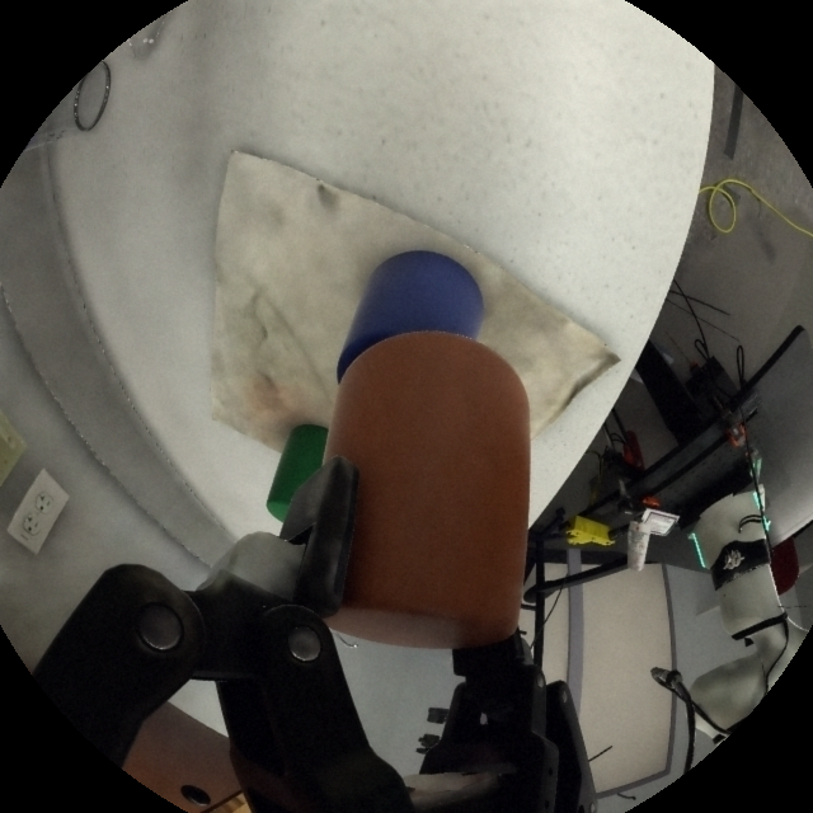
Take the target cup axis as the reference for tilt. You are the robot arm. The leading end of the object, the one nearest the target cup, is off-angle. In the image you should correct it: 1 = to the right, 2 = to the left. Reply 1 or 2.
1
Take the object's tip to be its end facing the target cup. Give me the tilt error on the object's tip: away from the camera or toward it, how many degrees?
Away from the camera, 4°
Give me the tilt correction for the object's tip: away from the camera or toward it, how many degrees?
Toward the camera, 4°
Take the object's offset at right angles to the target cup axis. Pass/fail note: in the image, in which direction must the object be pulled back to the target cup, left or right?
Left
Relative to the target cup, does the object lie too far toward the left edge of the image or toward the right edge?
It lies too far toward the right edge.
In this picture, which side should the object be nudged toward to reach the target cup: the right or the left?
It should be nudged toward the left.
